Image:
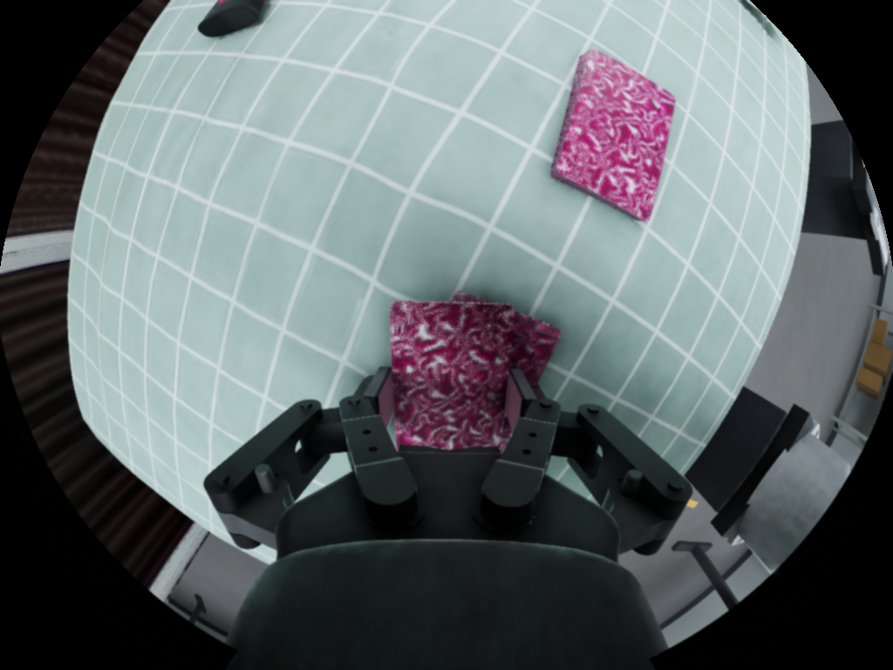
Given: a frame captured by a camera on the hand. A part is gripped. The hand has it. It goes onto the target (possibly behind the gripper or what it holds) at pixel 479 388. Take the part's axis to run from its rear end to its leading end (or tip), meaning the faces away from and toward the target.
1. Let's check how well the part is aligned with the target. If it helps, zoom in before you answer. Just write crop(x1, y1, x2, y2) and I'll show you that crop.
crop(330, 240, 670, 580)
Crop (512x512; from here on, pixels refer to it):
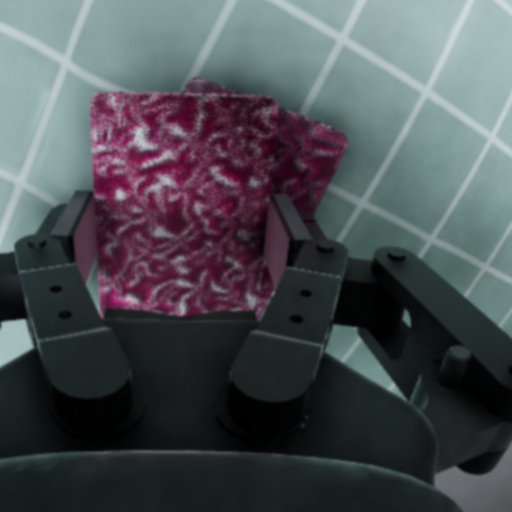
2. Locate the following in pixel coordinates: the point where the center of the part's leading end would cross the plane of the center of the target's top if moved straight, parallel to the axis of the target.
(180, 218)
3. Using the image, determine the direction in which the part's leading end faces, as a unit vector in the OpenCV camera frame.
[0.01, -0.27, 0.96]
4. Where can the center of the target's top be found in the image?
(225, 224)
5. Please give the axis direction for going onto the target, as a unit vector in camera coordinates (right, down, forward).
[-0.01, -0.27, 0.96]
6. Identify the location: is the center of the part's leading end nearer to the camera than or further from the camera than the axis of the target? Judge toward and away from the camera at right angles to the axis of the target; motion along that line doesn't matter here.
Nearer
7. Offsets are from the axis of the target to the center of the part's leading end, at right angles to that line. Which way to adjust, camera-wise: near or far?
Far.
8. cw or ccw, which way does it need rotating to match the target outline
cw
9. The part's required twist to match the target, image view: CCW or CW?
CW
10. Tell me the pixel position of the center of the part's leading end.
(180, 222)
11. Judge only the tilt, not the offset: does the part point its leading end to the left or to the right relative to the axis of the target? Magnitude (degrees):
Right, 1°
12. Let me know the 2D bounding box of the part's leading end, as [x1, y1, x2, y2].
[91, 91, 270, 325]
